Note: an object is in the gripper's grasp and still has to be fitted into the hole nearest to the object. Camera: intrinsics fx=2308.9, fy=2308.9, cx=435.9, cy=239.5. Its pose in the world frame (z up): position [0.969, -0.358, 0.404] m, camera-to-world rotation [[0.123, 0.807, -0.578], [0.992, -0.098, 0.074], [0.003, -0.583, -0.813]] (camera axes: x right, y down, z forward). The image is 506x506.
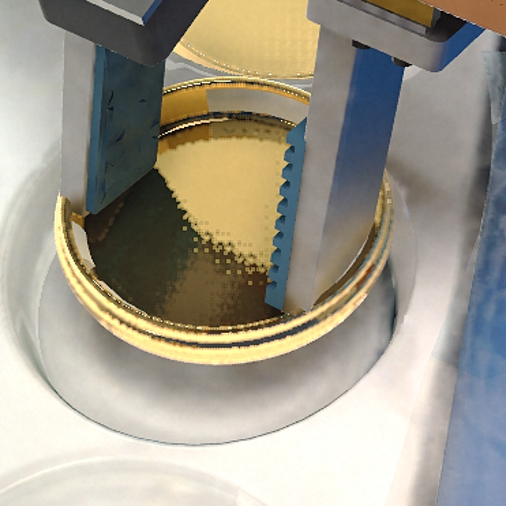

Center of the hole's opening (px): [207, 258]
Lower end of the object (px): [226, 232]
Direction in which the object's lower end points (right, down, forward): [0.00, 0.60, 0.80]
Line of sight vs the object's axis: 37 degrees
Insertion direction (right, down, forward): [0.00, 0.58, 0.81]
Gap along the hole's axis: 4 mm
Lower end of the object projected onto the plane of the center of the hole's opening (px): [228, 243]
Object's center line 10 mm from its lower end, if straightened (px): [223, 202]
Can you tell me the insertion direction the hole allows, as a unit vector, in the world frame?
[0.00, 0.00, -1.00]
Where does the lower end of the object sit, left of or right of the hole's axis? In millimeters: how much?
5 mm right
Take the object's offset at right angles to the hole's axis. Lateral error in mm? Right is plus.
5 mm
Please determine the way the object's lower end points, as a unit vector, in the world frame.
[0.02, 0.00, -1.00]
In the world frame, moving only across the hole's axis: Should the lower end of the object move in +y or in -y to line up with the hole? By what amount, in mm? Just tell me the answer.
4 mm -y
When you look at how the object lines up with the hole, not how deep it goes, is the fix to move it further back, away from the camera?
No
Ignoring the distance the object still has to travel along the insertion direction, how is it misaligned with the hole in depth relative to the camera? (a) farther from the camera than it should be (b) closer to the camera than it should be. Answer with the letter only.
a
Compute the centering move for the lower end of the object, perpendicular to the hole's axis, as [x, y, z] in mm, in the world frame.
[3.2, -4.5, 0.0]
